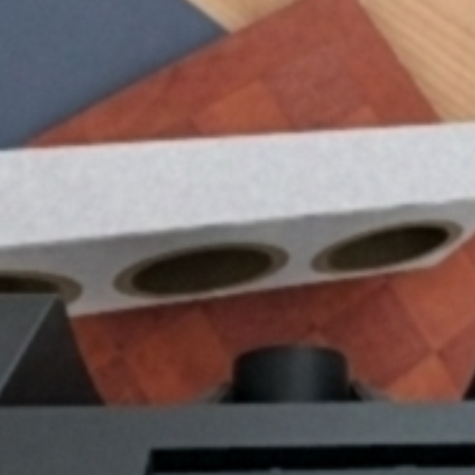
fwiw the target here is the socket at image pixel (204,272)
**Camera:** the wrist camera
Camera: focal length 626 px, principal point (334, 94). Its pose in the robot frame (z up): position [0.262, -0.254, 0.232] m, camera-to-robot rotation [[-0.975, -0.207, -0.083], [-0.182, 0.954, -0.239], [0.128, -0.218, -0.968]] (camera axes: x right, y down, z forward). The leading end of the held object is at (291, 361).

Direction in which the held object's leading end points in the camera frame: [-0.03, -0.78, 0.63]

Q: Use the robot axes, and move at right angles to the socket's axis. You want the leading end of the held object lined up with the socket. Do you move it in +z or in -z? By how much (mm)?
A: Hard to tell from this view: probably between 6.0 mm +z and 16.0 mm +z. A closer look or another angle would help.
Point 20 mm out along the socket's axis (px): (212, 358)
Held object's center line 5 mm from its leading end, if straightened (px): (295, 383)
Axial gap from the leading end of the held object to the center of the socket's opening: 23.2 mm

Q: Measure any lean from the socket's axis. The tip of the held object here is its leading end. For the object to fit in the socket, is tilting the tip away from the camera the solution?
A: No

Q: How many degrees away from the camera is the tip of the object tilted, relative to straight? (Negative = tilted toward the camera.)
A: 8°

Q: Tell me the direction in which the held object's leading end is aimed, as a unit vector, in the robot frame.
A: [0.14, -0.89, -0.44]

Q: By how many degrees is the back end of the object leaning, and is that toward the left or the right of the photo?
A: 10°, toward the left.

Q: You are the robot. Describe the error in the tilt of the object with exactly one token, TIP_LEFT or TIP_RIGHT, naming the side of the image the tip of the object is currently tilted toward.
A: TIP_RIGHT
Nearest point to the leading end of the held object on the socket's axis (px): (213, 372)
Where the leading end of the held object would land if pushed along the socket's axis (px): (277, 269)
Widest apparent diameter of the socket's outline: 144 px
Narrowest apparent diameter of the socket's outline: 40 px

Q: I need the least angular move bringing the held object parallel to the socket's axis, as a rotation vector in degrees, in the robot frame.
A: [-6, -6, 10]

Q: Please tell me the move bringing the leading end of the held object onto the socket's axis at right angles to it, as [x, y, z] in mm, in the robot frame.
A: [18.0, 3.7, 8.4]

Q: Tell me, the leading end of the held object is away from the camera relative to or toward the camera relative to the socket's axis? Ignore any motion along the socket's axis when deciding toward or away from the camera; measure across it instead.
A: Away

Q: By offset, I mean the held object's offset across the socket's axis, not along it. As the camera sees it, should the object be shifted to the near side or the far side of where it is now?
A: the near side

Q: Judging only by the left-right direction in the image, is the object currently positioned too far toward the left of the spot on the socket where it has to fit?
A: No
